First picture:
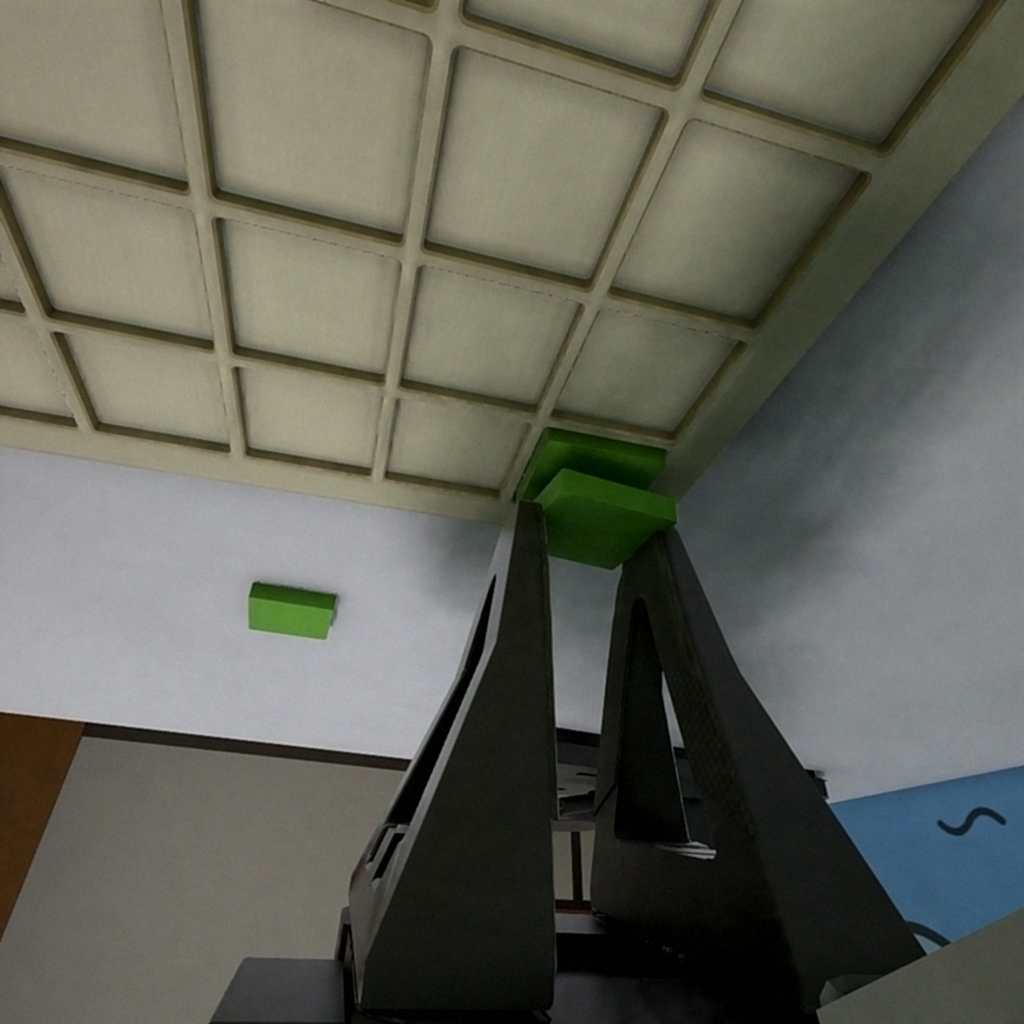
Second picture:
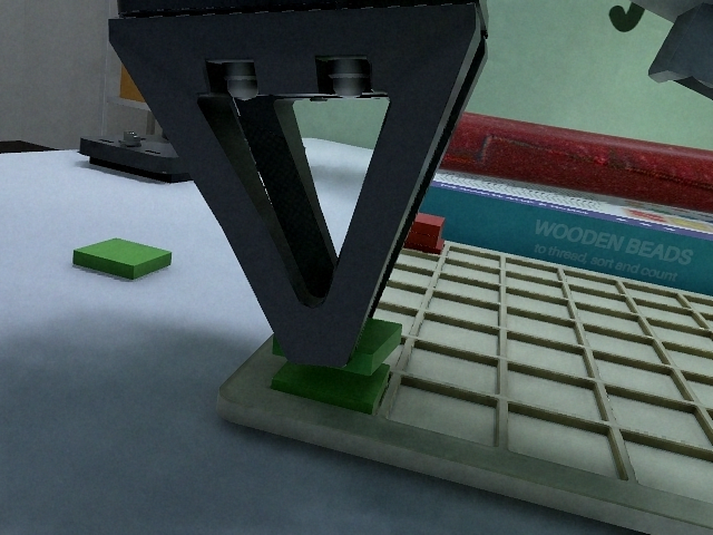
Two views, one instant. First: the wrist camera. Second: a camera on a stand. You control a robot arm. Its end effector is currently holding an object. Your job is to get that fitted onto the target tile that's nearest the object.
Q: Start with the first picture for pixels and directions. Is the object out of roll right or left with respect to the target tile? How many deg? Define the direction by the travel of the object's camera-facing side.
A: Right, 8°
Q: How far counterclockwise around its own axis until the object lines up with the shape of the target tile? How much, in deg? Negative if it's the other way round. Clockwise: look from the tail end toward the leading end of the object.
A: 8
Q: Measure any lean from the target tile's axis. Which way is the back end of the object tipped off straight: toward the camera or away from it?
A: The back end is tipped away from the camera.
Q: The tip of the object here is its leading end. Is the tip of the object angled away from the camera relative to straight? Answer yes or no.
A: no
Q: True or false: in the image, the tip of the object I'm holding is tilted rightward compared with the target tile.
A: True
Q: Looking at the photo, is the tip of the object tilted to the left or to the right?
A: To the right.
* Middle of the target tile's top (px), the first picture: [587, 488]
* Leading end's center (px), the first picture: [589, 512]
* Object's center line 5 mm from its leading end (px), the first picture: [590, 534]
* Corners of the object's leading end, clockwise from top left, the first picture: [562, 466], [676, 499], [611, 549], [511, 525]
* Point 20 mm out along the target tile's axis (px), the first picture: [592, 570]
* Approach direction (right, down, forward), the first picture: [0.02, -0.82, 0.57]
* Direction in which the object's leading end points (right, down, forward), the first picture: [0.05, -0.86, 0.50]
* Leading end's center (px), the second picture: [338, 348]
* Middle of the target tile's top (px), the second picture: [334, 371]
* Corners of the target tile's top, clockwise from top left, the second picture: [301, 342], [391, 364], [373, 404], [270, 378]
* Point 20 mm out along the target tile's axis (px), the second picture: [347, 296]
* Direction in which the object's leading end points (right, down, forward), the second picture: [-0.09, 0.97, 0.24]
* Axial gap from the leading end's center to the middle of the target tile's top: 6 mm
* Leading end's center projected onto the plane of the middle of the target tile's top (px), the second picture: [334, 371]
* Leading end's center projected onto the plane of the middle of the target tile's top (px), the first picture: [588, 488]
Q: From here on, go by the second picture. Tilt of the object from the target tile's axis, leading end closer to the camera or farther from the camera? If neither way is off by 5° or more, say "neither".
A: neither
